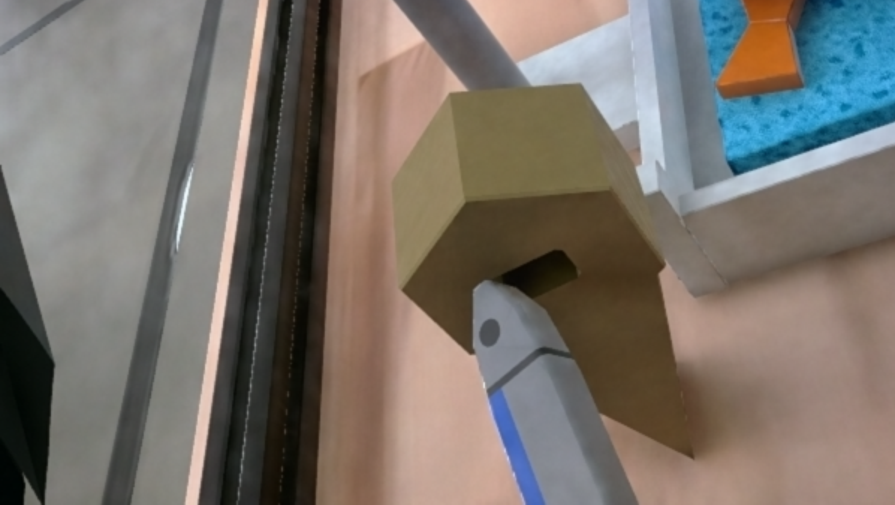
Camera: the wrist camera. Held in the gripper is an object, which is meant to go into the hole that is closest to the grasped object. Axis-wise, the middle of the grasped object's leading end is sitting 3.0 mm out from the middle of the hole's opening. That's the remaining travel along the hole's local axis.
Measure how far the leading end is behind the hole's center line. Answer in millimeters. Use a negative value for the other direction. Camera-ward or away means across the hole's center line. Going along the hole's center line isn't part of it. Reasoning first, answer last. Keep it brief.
Leading end at [493, 287], hole at [534, 279]
Gap along the axis ≈ 3.0 mm
Pushed straight in, it lands at [490, 272]
Its miss has a component of 13.9 px toward the viewer
Scale that way ≈ 4.45 px/mm
Offset = 13.9 / 4.45 = 3.1 mm
Final answer: -3.1

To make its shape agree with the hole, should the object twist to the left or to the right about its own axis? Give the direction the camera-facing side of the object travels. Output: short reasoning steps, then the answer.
Across its leading end, its midline runs from [483, 296] to [503, 278]
Matched to the hole, that would run from [480, 295] to [506, 279]
So it's rolled about 18° to the left
Final answer: Right

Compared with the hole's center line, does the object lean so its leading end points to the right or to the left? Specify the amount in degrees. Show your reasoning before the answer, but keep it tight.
Leading end at [493, 287]
30 mm back along its center line: [568, 473]
If it were straight, that would be at [521, 470]
The difference has a component of 45.7 px to the right
At about 7.96 px/mm, that's 45.7 / 7.96 = 5.7 mm
Its rear end leans asin(5.7 / 30) = 11° that way, so its leading end points to the left
Final answer: Left, 11°

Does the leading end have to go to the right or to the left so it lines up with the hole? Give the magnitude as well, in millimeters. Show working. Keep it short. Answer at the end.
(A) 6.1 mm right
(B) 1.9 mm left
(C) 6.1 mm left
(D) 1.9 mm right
Leading end at [493, 287], hole at [534, 279]
Gap along the axis ≈ 3.0 mm
Pushed straight in, it lands at [490, 272]
Its miss has a component of 41.3 px to the left
Scale that way ≈ 6.77 px/mm
Offset = 41.3 / 6.77 = 6.1 mm
Final answer: A

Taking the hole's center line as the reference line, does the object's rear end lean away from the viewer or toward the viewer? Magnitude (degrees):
Away, 8°

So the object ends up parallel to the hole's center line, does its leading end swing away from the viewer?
Yes

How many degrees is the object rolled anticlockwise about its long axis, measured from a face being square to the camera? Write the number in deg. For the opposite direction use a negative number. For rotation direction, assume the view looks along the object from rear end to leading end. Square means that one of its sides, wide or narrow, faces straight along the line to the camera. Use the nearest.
34

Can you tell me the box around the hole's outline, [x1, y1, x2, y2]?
[484, 246, 583, 309]

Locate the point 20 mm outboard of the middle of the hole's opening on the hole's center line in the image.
[555, 389]

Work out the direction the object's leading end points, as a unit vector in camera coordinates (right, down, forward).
[-0.31, -0.76, 0.57]
